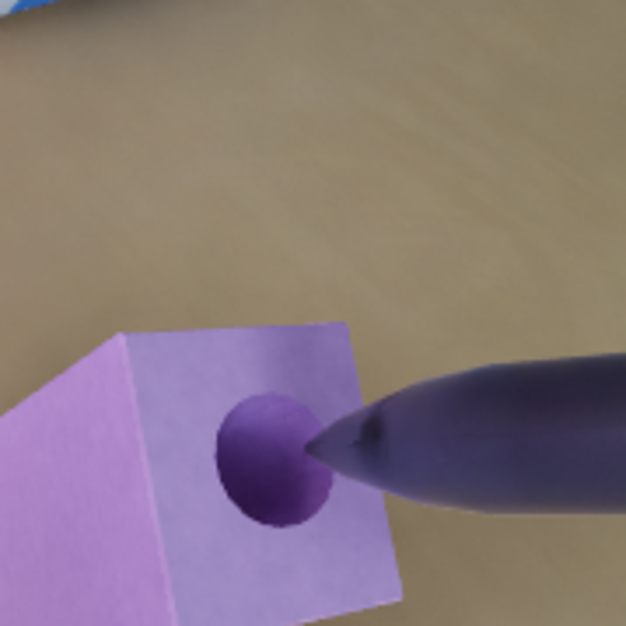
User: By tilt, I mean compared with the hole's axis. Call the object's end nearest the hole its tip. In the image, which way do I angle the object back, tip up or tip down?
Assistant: Tip down
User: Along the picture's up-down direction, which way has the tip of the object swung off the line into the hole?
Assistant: Upward
